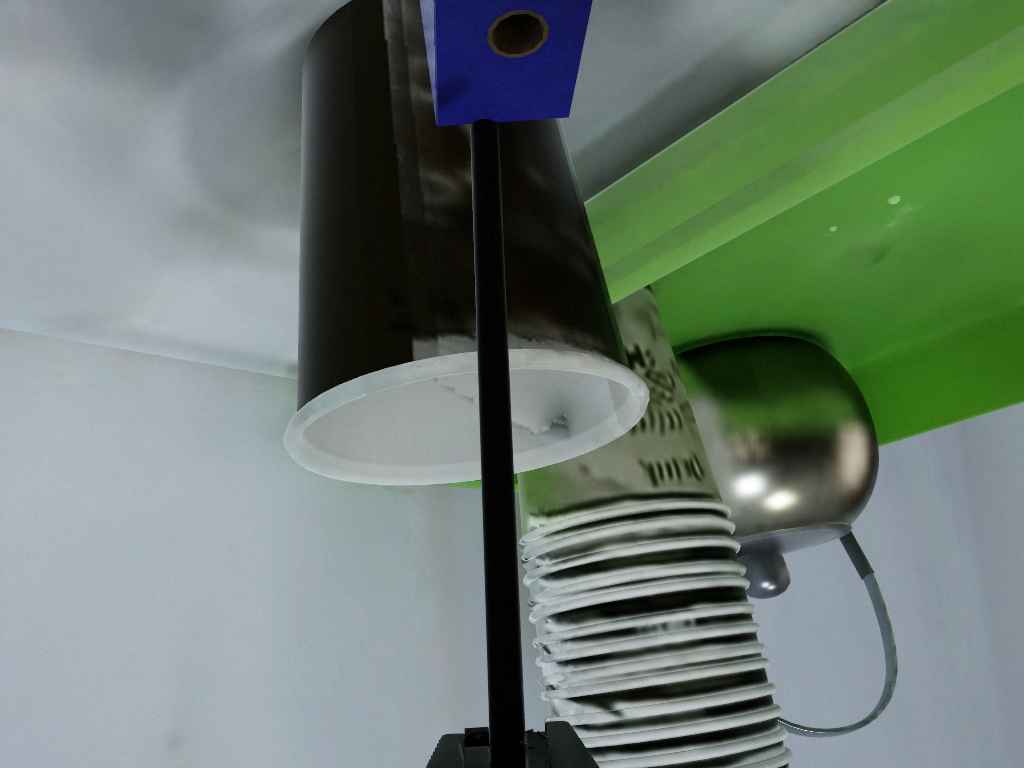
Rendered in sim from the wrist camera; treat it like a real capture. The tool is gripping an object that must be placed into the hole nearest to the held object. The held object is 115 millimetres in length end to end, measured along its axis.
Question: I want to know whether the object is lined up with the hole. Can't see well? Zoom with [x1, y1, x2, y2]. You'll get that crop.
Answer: [280, 0, 690, 410]
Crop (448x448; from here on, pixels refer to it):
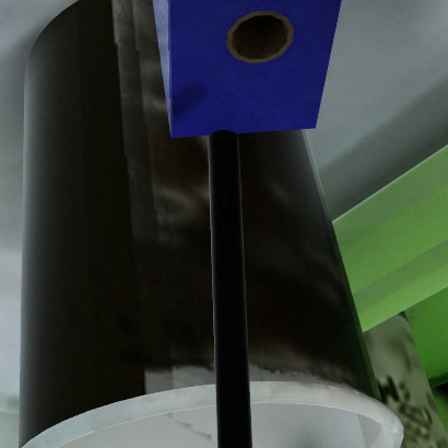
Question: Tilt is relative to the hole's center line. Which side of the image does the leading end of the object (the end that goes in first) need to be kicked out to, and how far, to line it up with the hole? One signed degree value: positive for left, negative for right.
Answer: 6°
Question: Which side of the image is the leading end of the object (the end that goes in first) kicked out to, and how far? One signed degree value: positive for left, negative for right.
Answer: -6°
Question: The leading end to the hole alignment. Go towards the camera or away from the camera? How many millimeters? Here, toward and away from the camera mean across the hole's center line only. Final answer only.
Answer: Towards, 5.9 mm
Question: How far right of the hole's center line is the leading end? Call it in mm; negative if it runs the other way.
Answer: -7.2
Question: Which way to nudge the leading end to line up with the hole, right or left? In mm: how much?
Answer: Right, 7.2 mm
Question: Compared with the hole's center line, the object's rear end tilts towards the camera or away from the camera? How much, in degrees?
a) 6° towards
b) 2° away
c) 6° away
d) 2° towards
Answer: b
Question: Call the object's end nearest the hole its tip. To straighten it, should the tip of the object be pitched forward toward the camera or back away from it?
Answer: The tip should be pitched back away from the camera.
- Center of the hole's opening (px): (260, 37)
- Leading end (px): (223, 139)
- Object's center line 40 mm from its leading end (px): (233, 417)
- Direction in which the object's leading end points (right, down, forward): [-0.04, -0.95, 0.32]
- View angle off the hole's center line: 46°
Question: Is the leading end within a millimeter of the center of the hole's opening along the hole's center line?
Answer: No
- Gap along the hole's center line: 10.5 mm
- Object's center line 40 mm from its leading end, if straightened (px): (266, 409)
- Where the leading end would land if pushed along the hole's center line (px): (213, 78)
